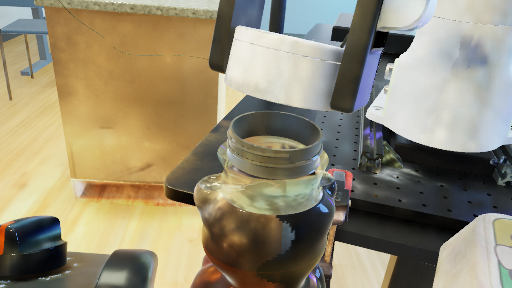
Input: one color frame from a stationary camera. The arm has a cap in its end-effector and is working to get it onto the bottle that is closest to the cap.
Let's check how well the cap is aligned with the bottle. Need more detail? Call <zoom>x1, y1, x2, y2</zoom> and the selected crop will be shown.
<zoom>210, 0, 410, 200</zoom>
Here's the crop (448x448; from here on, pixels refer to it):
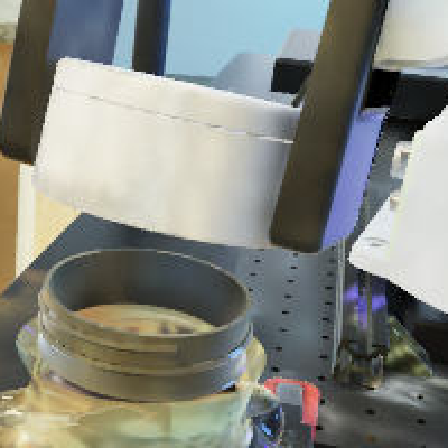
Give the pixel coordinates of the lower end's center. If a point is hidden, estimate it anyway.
(161, 210)
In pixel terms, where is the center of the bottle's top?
(148, 288)
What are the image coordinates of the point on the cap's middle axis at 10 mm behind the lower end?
(177, 145)
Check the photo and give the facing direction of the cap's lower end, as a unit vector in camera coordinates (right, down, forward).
[-0.21, 0.94, 0.28]
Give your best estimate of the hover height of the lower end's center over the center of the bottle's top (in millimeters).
12.7
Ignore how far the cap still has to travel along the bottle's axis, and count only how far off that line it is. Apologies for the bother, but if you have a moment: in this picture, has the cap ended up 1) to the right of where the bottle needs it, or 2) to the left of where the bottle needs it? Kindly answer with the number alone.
1
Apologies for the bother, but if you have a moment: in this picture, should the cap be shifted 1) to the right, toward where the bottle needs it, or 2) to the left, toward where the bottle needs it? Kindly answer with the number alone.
2
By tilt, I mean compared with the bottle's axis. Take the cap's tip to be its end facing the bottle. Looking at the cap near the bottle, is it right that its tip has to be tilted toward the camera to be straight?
No
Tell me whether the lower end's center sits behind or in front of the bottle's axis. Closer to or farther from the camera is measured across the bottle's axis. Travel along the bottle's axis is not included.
behind
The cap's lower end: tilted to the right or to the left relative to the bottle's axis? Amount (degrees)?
7° left
